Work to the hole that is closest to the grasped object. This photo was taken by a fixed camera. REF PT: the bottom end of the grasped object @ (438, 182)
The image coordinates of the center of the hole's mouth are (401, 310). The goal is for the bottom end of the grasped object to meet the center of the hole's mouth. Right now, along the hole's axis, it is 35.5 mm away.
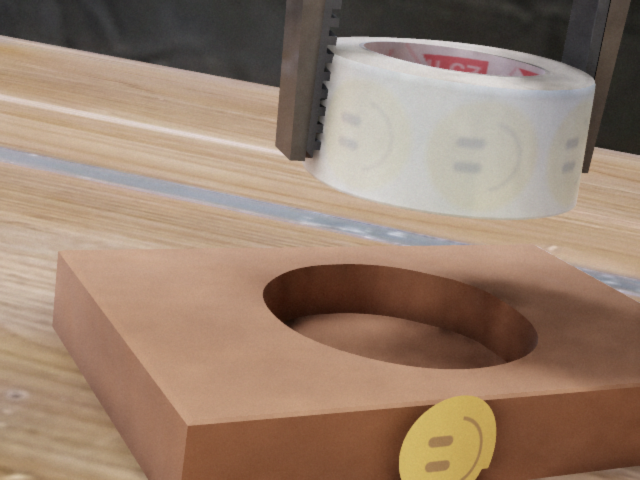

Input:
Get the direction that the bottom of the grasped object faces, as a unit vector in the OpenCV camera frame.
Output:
[-0.11, 0.95, 0.28]
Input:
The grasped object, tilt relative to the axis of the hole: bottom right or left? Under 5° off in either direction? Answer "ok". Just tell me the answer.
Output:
ok
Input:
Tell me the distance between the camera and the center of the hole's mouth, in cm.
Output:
29.8 cm
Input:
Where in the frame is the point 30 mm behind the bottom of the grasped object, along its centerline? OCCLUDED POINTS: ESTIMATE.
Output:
(456, 59)
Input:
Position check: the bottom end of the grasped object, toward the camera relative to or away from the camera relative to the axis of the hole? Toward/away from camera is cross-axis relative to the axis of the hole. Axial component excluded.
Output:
toward
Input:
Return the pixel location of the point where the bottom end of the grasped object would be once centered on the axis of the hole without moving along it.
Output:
(424, 176)
